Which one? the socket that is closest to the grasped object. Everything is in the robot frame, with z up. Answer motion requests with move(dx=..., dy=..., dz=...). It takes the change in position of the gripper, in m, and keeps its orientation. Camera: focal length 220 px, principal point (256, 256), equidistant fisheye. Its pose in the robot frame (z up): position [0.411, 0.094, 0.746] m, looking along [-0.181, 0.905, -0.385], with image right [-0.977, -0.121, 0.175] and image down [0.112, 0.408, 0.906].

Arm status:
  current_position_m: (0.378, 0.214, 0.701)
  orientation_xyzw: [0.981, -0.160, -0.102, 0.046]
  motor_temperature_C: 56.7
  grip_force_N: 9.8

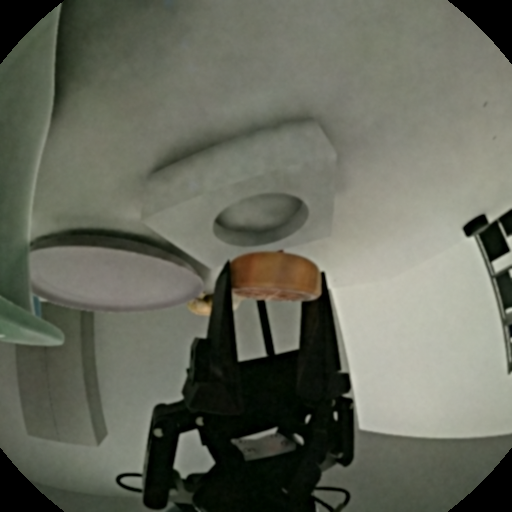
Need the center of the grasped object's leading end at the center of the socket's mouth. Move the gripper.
move(dx=0.004, dy=-0.007, dz=-0.023)

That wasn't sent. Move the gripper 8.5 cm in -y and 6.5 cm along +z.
move(dx=0.000, dy=-0.085, dz=0.065)
